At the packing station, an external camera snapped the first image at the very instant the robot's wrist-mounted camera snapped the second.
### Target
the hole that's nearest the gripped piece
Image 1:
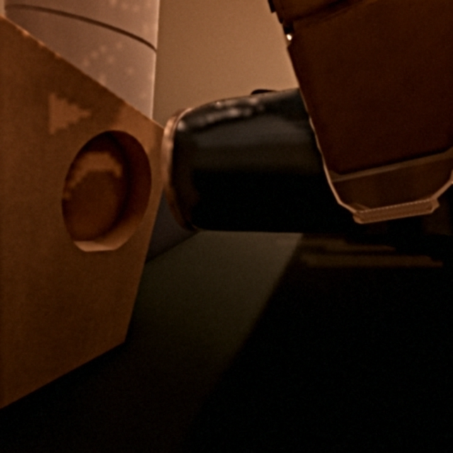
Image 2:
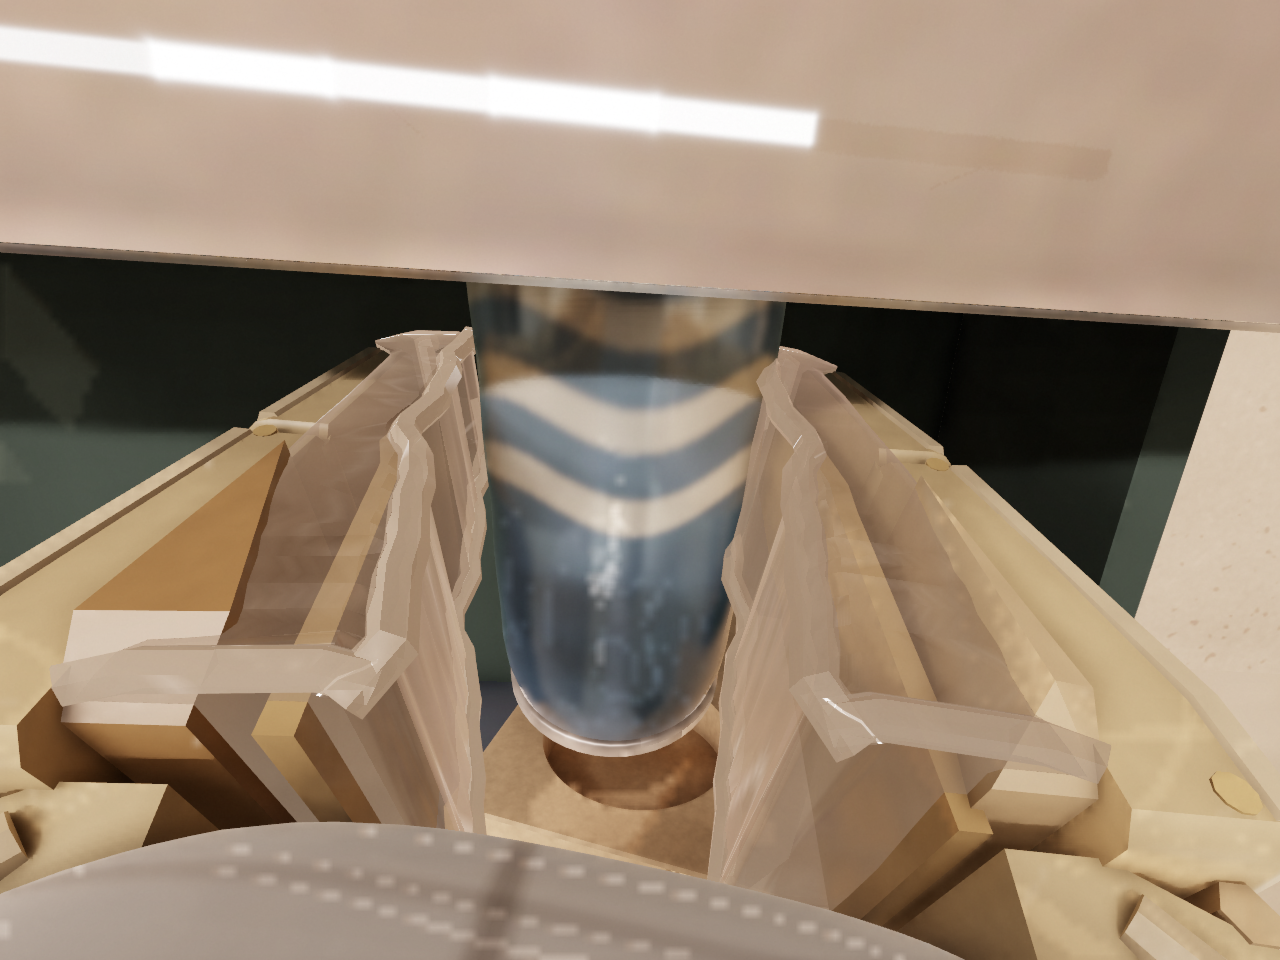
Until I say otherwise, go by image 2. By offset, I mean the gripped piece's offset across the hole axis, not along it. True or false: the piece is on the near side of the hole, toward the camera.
True
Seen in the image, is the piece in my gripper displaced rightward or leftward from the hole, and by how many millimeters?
Leftward, 7.0 mm
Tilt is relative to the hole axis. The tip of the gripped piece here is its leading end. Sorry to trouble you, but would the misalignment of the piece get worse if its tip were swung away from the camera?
Yes
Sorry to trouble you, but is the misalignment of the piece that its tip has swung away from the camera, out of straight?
Yes
